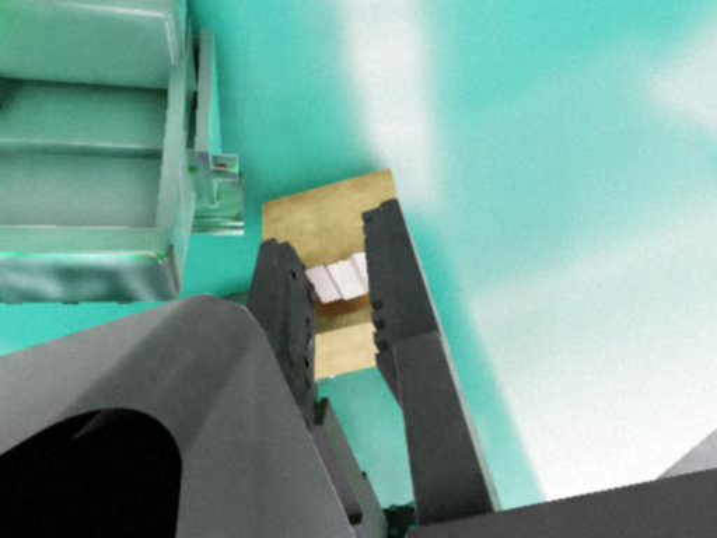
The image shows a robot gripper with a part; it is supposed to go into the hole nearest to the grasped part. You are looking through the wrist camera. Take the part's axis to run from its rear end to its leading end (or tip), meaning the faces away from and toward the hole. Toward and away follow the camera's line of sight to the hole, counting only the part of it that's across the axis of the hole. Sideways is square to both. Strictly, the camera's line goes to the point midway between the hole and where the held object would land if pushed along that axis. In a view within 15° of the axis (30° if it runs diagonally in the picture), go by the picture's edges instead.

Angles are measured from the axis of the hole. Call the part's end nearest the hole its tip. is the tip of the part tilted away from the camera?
no

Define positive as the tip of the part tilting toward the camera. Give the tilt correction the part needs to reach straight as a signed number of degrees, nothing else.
-14

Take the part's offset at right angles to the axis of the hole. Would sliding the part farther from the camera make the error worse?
No

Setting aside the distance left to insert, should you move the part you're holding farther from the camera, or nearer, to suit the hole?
Farther

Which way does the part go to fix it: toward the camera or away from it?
Away from the camera, 9 mm.

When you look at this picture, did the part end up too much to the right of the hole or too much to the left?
right

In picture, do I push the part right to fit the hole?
No
